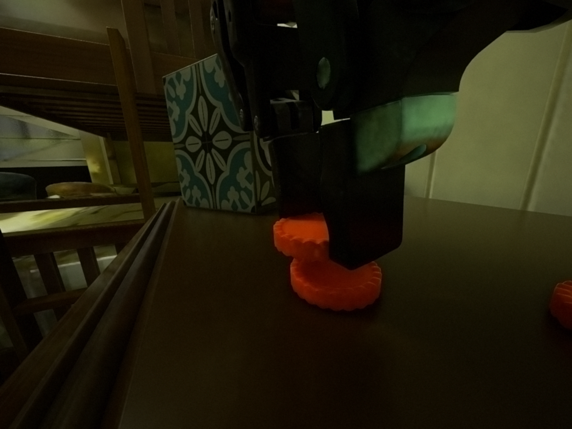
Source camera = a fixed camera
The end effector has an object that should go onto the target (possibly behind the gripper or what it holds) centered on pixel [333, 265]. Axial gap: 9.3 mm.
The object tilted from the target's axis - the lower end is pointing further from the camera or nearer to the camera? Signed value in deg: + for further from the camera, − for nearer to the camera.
1.0
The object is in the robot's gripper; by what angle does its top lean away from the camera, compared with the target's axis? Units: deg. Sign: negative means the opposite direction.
-1.0
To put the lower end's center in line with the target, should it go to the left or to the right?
Right
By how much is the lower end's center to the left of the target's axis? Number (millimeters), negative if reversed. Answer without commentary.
5.6
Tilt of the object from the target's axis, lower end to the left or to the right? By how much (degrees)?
Right, 0.8 degrees
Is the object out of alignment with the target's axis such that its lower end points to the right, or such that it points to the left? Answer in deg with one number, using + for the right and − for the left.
0.8
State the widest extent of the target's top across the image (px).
92 px
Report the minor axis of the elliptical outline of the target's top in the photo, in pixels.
44 px
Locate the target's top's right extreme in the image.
[380, 268]
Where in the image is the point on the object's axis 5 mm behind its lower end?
[318, 228]
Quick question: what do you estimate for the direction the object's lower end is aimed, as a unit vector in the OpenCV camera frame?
[0.05, 0.96, 0.26]
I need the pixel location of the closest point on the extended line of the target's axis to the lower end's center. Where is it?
[334, 241]
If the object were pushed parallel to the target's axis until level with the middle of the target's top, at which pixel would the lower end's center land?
[318, 264]
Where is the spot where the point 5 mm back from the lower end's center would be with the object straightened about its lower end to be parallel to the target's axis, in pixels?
[318, 227]
